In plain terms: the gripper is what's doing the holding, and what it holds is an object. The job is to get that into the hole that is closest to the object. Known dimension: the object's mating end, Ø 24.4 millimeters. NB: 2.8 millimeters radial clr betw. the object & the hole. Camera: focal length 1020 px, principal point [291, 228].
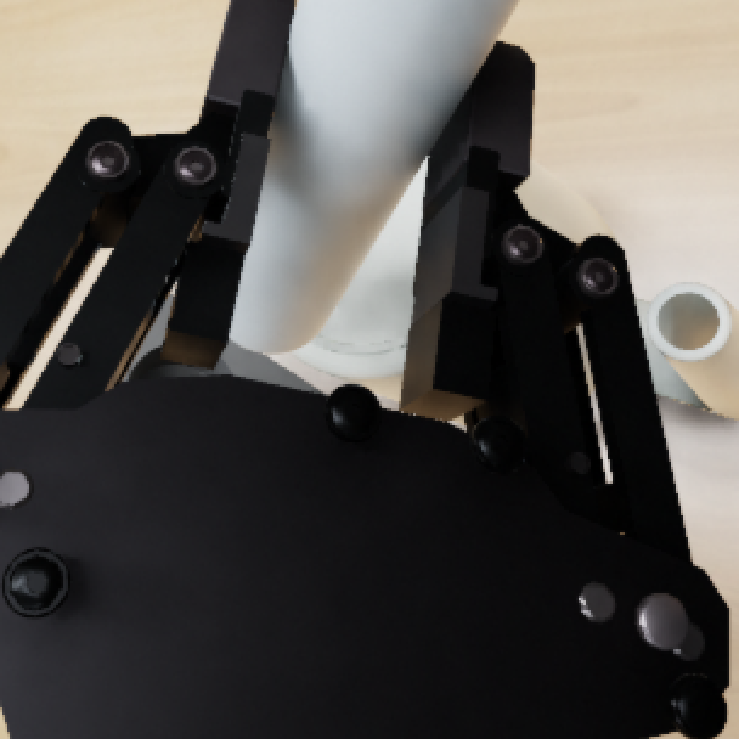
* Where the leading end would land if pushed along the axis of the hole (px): [212, 420]
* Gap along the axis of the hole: 82.5 mm
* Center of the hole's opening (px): [182, 395]
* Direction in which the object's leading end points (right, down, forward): [-0.20, 0.45, 0.87]
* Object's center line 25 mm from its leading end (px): [293, 242]
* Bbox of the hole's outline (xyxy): [125, 342, 238, 450]
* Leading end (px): [267, 298]
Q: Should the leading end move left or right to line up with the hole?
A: Left
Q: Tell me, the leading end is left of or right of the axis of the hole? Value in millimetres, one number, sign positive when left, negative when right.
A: -9.8
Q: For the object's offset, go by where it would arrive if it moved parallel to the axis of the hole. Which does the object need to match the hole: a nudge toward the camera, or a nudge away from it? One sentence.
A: It needs a nudge away from the camera.
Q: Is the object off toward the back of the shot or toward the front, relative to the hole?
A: Toward the front
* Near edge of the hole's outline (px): [161, 447]
